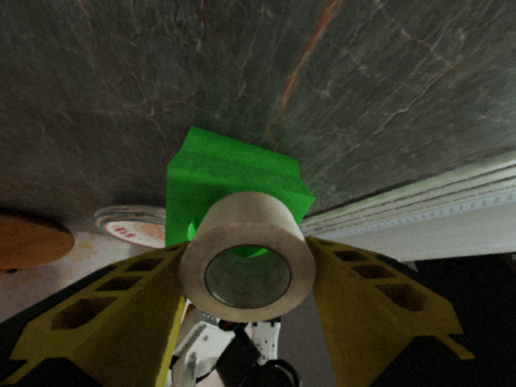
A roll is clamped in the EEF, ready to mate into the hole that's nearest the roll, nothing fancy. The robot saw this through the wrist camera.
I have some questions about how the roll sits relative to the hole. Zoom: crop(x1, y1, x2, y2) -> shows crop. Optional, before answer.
crop(140, 130, 360, 350)
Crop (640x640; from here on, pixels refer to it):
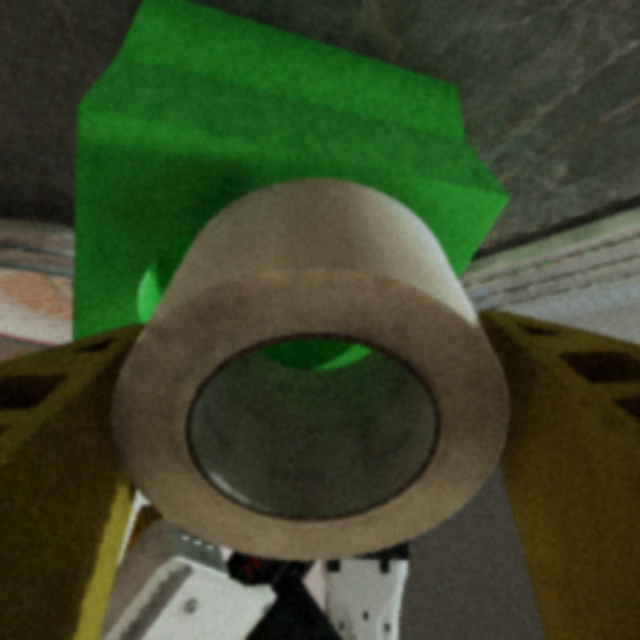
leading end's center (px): [316, 304]
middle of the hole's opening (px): [267, 308]
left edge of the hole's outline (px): [141, 322]
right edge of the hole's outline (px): [383, 295]
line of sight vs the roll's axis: 36 degrees
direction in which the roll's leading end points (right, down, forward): [-0.04, -0.36, 0.93]
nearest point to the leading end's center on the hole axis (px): [267, 345]
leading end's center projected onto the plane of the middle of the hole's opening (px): [312, 269]
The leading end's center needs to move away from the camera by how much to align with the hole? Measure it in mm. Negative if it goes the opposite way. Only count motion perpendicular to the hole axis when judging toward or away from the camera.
13.4
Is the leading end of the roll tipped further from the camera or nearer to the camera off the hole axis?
further
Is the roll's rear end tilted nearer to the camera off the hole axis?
yes
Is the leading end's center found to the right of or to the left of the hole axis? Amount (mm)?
right, 13.0 mm
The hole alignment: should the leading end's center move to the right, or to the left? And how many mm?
left, 13.0 mm
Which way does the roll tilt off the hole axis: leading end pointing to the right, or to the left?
right
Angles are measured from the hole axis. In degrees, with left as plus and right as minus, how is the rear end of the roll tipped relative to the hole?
+6°
